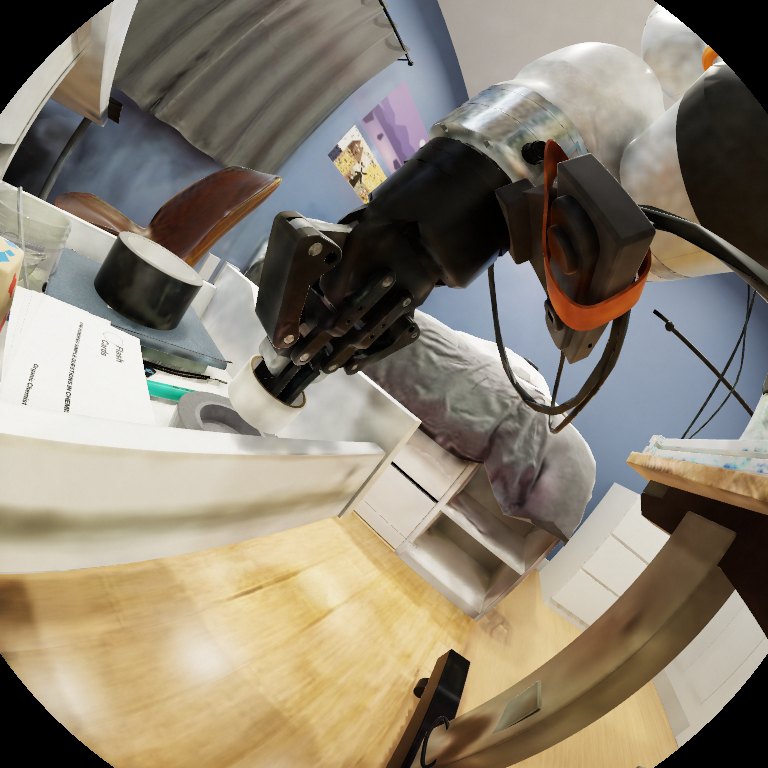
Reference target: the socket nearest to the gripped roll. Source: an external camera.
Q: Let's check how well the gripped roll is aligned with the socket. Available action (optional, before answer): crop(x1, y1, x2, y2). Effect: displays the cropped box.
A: crop(180, 360, 320, 500)
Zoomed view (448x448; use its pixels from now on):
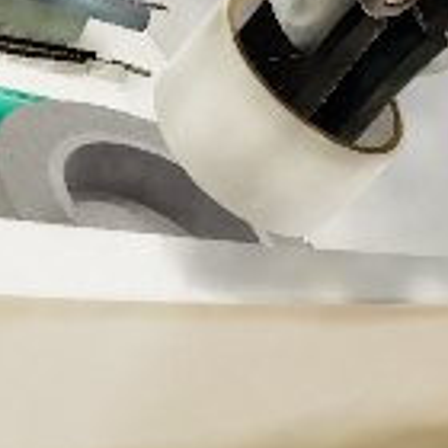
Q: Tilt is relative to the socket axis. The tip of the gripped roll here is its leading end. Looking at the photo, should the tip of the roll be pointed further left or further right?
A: It should be pointed further right.
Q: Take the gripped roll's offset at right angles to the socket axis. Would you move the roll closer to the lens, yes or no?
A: No
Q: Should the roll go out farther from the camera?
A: Yes
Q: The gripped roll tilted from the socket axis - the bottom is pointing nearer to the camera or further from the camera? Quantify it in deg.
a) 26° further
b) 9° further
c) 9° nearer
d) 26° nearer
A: b
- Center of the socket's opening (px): [166, 212]
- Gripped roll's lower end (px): [247, 145]
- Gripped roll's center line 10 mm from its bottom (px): [276, 112]
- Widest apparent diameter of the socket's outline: 227 px
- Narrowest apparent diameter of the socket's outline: 106 px
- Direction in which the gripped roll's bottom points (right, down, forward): [-0.72, 0.66, 0.21]
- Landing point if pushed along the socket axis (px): [189, 246]
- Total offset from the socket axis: 10.7 mm
